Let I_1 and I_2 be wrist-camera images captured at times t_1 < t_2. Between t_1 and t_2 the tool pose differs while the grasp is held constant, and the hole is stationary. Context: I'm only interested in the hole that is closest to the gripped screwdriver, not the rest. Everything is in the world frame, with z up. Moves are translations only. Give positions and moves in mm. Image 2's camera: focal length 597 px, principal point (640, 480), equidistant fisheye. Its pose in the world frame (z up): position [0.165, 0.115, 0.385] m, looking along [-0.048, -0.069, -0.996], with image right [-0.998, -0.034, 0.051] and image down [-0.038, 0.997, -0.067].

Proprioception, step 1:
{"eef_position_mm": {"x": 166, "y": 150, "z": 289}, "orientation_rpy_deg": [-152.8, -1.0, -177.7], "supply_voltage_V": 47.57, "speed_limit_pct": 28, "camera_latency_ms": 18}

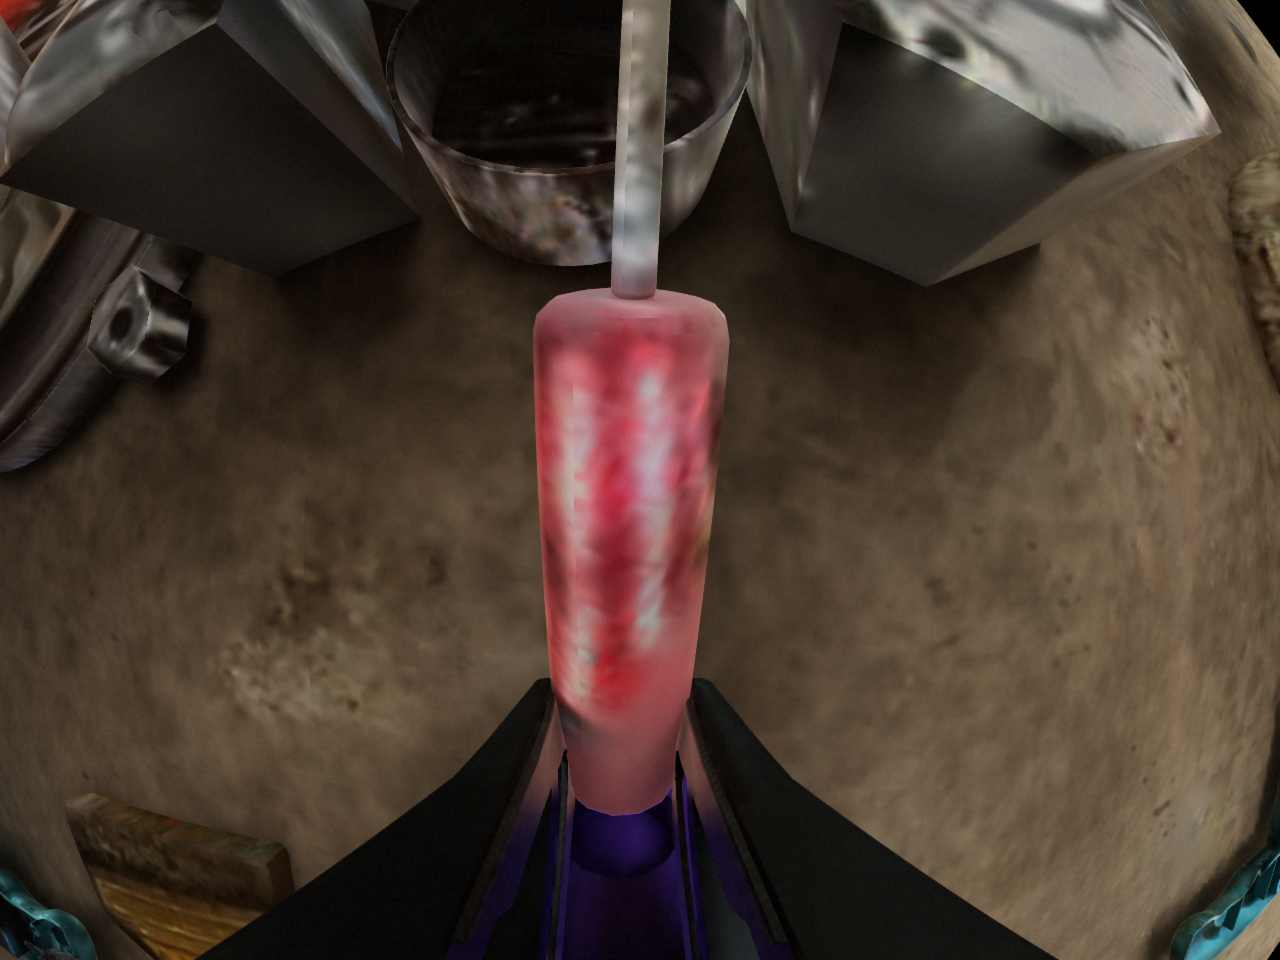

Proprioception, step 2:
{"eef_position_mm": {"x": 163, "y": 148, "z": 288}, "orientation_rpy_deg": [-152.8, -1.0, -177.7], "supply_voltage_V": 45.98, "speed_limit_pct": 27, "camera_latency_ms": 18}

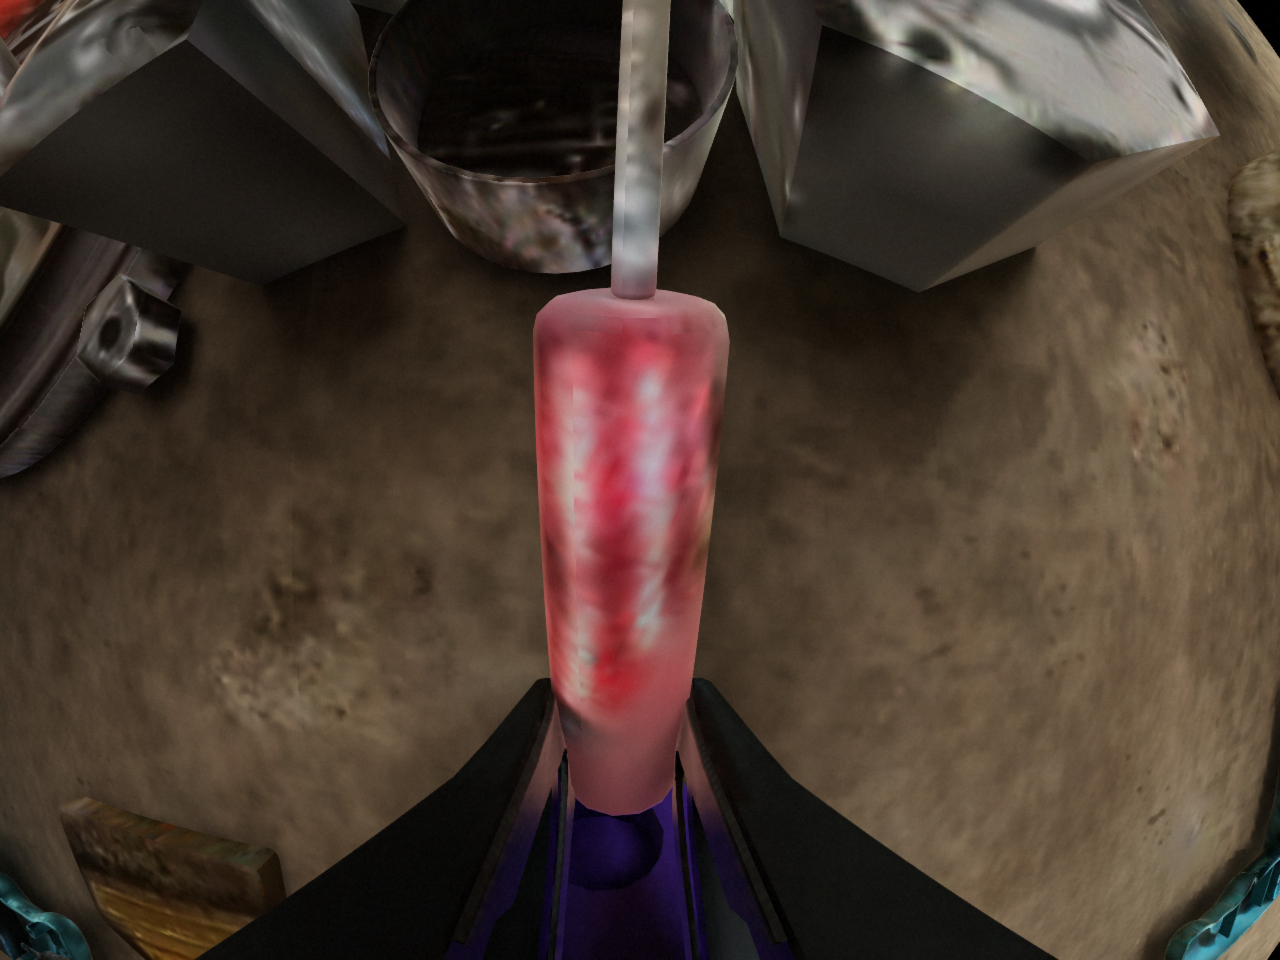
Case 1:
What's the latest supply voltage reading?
45.98 V
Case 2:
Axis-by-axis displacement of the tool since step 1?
{"x": -3, "y": -2, "z": -1}
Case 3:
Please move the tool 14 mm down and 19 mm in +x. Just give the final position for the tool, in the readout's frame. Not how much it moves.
{"x": 182, "y": 148, "z": 274}
